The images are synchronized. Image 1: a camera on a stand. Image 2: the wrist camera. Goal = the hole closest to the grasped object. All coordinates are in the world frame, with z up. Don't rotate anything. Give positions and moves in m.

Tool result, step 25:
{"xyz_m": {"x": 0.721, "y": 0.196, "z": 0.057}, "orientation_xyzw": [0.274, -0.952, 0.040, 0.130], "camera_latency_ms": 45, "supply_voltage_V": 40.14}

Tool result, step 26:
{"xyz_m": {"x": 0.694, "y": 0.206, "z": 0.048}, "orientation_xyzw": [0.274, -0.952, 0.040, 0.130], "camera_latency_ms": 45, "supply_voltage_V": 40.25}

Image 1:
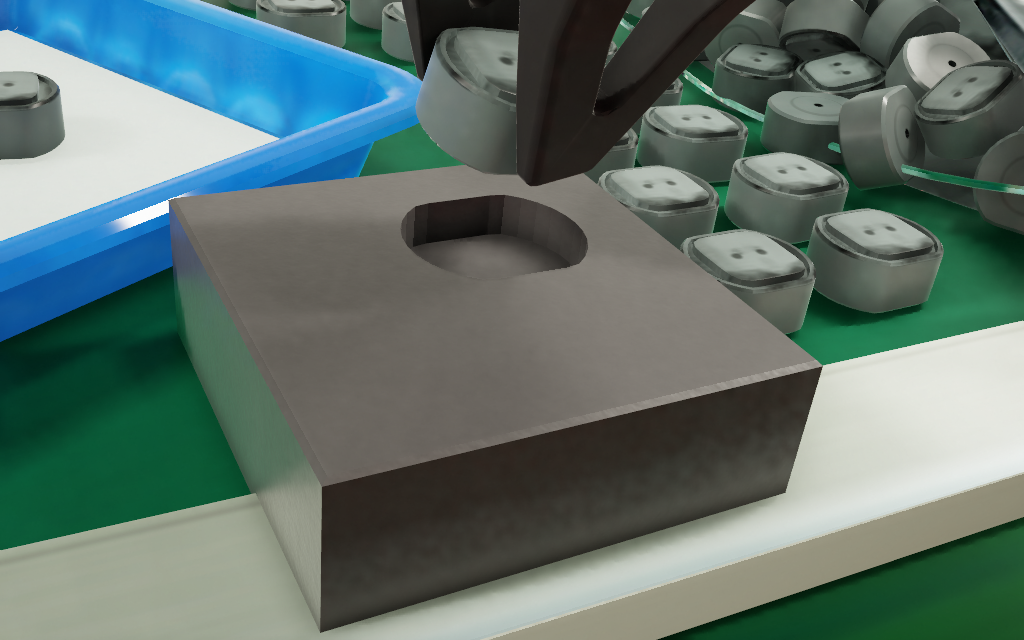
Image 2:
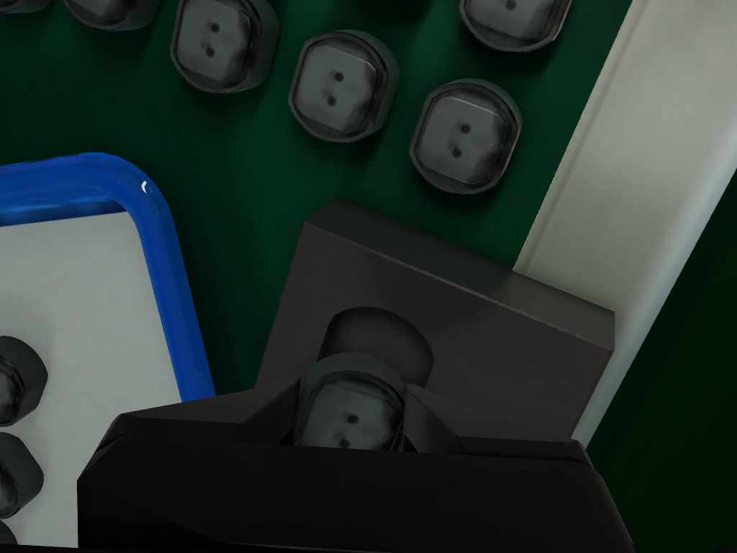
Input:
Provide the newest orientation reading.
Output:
[0.274, -0.952, 0.040, 0.130]
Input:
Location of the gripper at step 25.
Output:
{"x": 0.721, "y": 0.196, "z": 0.057}
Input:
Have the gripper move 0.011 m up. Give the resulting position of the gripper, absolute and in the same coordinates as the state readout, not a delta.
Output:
{"x": 0.694, "y": 0.206, "z": 0.059}
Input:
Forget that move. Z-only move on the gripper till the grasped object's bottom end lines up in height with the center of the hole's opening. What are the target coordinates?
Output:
{"x": 0.694, "y": 0.206, "z": 0.029}
